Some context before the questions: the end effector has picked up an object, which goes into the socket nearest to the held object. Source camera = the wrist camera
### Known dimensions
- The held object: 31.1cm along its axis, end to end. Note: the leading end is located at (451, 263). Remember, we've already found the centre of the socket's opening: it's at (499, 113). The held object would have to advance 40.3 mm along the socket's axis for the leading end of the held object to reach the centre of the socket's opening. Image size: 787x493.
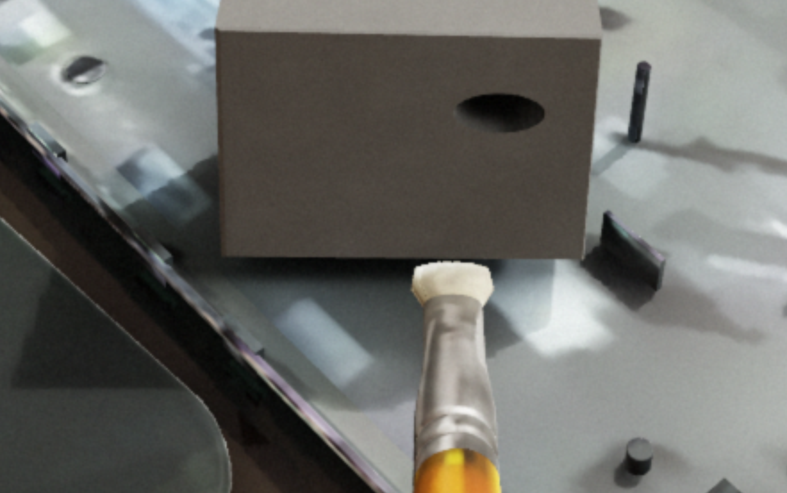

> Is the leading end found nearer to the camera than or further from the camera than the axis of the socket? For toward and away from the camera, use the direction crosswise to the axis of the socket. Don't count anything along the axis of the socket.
nearer
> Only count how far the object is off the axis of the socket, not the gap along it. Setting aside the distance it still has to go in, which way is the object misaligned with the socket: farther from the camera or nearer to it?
Nearer
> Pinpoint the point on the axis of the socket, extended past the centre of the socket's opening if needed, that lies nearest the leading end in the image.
(509, 293)
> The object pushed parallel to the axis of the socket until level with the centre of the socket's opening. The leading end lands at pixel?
(449, 85)
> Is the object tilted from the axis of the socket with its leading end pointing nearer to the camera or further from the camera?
further
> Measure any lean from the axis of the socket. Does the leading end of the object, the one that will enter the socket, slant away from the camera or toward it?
away
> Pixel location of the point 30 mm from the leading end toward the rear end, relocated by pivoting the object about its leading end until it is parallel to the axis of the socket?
(454, 437)
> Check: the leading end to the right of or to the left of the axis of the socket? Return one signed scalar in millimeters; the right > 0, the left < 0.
-7.0
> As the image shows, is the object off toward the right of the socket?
No
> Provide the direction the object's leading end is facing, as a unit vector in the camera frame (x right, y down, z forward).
[-0.08, -0.34, 0.94]
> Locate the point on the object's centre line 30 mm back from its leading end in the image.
(454, 403)
